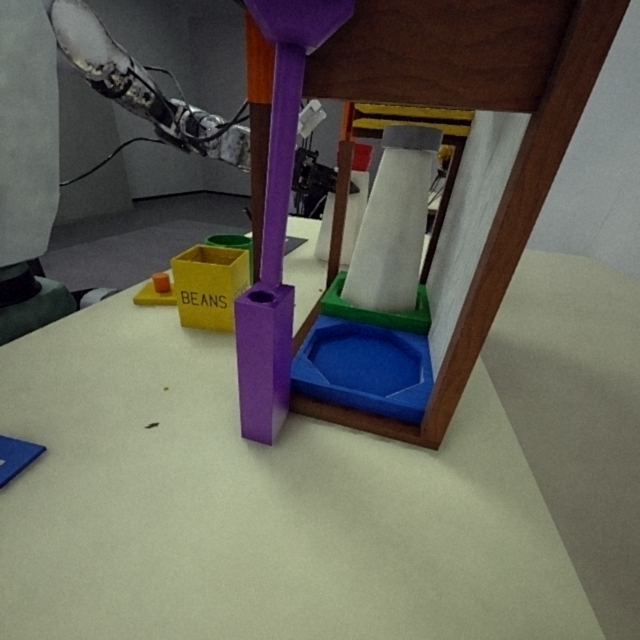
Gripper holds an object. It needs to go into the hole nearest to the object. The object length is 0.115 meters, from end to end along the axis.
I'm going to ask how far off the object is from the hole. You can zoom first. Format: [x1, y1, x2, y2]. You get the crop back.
[190, 210, 330, 350]
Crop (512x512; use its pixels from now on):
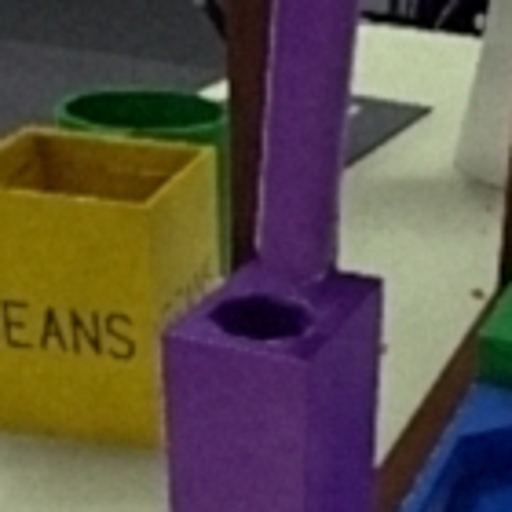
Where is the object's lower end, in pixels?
(293, 273)
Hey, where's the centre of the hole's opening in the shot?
(264, 316)
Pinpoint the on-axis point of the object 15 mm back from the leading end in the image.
(303, 159)
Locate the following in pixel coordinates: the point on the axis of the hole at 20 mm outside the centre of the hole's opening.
(263, 166)
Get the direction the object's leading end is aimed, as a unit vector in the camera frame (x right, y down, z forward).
[-0.17, 0.84, 0.52]
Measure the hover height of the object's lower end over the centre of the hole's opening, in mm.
7 mm
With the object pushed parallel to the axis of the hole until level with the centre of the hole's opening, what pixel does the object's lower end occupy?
(292, 325)
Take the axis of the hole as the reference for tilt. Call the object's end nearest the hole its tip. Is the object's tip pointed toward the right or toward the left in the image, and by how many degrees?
Toward the left, 4°
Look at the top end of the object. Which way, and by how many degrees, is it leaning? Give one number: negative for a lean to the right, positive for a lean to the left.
-4°
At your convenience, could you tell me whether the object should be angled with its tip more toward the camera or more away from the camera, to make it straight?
Toward
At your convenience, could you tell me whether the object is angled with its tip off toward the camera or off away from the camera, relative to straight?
Away
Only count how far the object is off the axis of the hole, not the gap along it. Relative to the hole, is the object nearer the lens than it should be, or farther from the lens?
Nearer
